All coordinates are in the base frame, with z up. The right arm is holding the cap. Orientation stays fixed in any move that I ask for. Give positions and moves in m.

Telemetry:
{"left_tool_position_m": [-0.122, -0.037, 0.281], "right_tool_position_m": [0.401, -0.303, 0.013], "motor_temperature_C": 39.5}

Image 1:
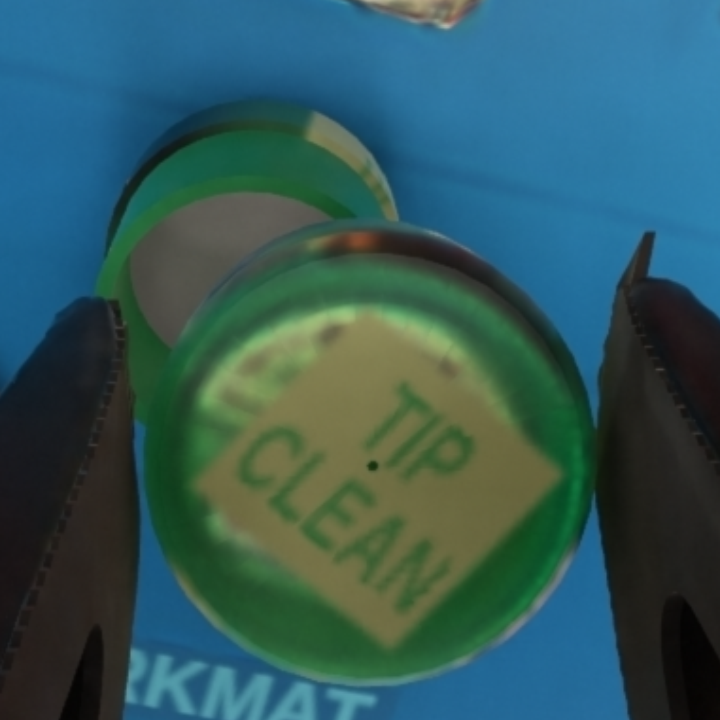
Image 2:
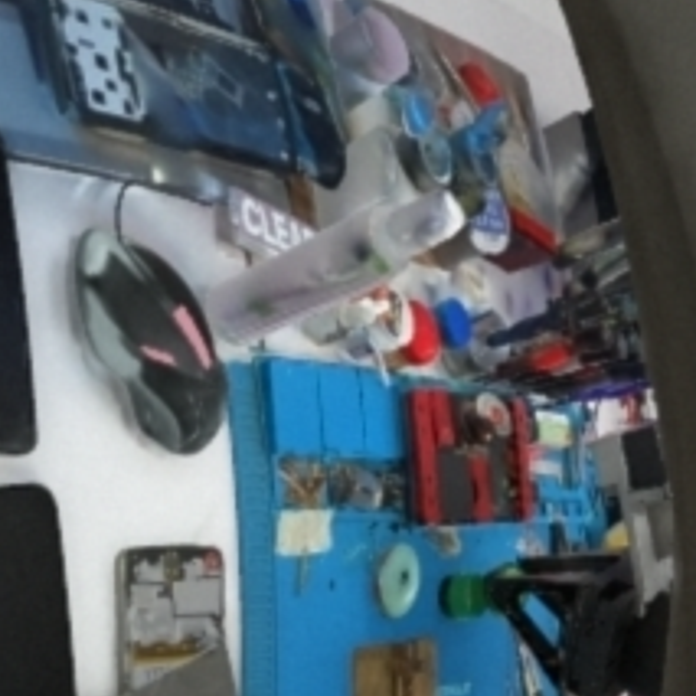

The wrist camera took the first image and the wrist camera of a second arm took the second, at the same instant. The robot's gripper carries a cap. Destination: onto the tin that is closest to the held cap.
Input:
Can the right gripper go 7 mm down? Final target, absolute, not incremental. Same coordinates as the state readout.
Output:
[0.401, -0.303, 0.006]
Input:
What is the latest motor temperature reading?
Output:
39.5 C
